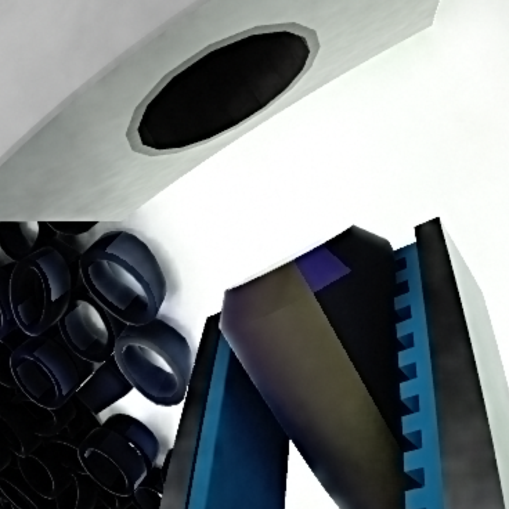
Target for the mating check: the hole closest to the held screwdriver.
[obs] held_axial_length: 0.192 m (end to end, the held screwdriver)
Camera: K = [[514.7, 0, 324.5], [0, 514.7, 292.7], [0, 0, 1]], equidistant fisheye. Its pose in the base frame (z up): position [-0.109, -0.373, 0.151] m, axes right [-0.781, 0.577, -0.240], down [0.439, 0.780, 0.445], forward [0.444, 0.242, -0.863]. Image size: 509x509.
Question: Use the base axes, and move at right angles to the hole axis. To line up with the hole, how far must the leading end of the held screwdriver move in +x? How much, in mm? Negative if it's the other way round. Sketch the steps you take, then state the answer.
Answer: Move right ≈ 4.4 mm, along [-0.90, 0.09, -0.43]
Move away from the camera ≈ 3.9 mm, along [0.44, 0.18, -0.88]
x: 4.4 × -0.9 + 3.9 × 0.44 = -2.2 mm
Answer: -2.2
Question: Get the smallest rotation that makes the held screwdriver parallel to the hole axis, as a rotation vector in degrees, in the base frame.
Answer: [3, -1, 4]
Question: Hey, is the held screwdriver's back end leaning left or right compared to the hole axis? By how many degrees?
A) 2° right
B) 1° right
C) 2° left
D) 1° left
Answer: C
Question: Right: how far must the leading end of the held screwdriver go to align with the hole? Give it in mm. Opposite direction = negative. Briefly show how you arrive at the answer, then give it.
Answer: Leading end at (286, 254), hole at (226, 95)
Gap along the axis ≈ 25.1 mm
Pushed straight in, it lands at (195, 102)
Its miss has a component of 30.5 px left
Scale that way ≈ 6.98 px/mm
Offset = 30.5 / 6.98 = 4.4 mm
Answer: +4.4
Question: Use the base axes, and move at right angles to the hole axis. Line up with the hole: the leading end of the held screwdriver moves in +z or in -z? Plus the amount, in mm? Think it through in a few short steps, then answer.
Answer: Move right ≈ 4.4 mm, along [-0.90, 0.09, -0.43]
Move away from the camera ≈ 3.9 mm, along [0.44, 0.18, -0.88]
z: 4.4 × -0.43 + 3.9 × -0.88 = -5.3 mm
Answer: -z, 5.3 mm
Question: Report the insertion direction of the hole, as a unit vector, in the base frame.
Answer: [0.00, -0.98, -0.20]
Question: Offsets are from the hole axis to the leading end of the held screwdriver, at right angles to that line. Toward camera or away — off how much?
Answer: 3.9 mm toward the camera.
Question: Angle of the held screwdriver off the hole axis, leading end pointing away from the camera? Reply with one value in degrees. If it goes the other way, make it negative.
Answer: -5
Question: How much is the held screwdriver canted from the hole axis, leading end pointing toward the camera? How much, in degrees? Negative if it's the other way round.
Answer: +5
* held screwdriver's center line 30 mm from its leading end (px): (387, 434)
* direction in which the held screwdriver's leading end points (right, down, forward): [-0.48, -0.87, -0.15]
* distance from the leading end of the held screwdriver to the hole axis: 5.8 mm
